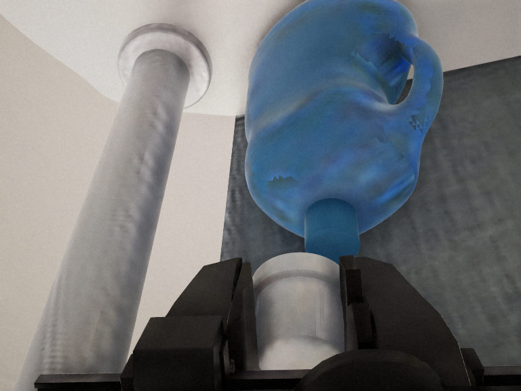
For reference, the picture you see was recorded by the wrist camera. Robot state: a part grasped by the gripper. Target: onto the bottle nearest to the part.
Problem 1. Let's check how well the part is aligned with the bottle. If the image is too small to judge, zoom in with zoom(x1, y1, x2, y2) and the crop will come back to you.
zoom(200, 150, 440, 390)
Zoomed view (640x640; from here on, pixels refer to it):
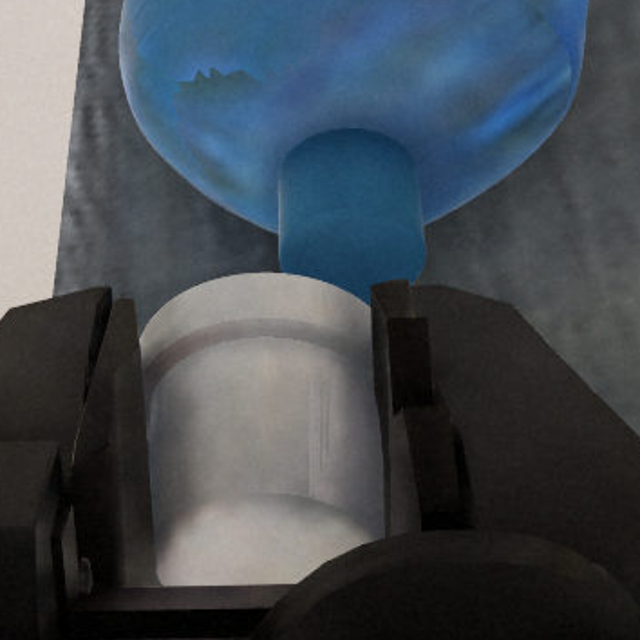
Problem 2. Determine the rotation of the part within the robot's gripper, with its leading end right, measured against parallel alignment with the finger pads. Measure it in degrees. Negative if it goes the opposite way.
+1
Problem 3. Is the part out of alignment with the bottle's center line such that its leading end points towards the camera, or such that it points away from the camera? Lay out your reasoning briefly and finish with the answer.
If it were straight, the part would be seen about 52° from end-on
It's seen about 48° from end-on
Its back end leans 52 - 48 = 4° towards the camera, so its leading end points away from the camera
So: away
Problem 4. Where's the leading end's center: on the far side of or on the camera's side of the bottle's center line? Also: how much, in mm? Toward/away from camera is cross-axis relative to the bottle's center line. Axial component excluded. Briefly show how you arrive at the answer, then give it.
Leading end at [266, 361], bottle at [352, 261]
Gap along the axis ≈ 15.5 mm
Pushed straight on, it lands at [265, 243]
Its miss has a component of 19.3 px towards the camera
Scale that way ≈ 6.35 px/mm
Offset = 19.3 / 6.35 = 3.0 mm
So: camera's side, 3.0 mm
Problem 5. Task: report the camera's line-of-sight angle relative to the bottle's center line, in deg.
49 degrees
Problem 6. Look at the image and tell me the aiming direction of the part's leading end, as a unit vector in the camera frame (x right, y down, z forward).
[0.05, -0.63, 0.77]
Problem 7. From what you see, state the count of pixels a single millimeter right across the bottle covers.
9.5
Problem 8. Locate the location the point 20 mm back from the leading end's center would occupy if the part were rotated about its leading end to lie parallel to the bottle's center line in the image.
[266, 543]
